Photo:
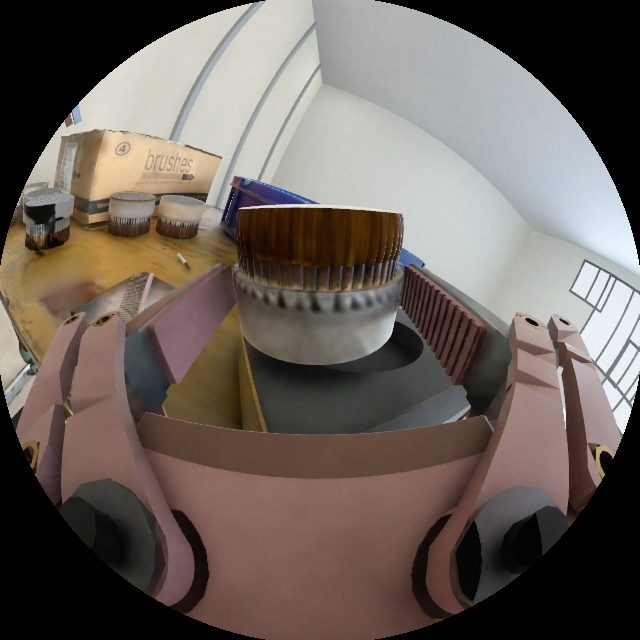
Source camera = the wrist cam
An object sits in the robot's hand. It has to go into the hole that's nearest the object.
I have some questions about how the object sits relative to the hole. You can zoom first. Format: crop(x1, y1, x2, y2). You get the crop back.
crop(100, 180, 460, 540)
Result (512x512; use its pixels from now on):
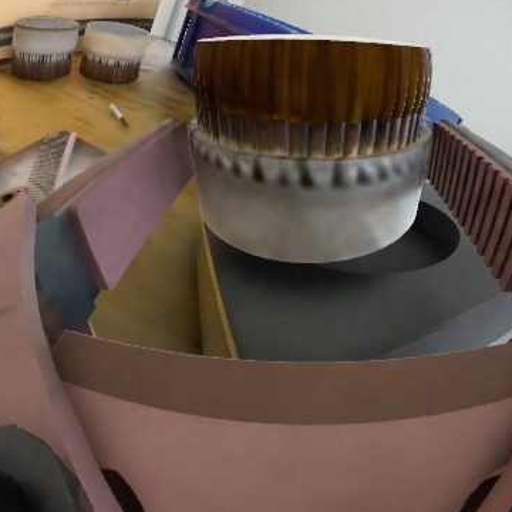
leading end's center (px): (308, 191)
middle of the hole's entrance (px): (362, 218)
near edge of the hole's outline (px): (368, 273)
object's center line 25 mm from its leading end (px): (309, 128)
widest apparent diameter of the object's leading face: 216 px
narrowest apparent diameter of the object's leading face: 113 px
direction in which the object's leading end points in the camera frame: [-0.03, 0.86, 0.51]
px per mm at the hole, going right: 2.3
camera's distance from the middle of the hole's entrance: 13.6 cm
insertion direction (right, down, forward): [-0.04, 0.93, 0.35]
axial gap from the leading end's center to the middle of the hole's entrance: 14 mm
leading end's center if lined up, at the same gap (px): (365, 186)
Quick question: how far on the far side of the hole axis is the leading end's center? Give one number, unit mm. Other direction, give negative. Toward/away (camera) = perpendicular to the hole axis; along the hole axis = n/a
-11
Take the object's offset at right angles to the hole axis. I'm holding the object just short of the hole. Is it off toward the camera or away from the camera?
It's off toward the camera.
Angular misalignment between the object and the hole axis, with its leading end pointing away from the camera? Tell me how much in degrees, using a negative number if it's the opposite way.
10
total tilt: 10 deg
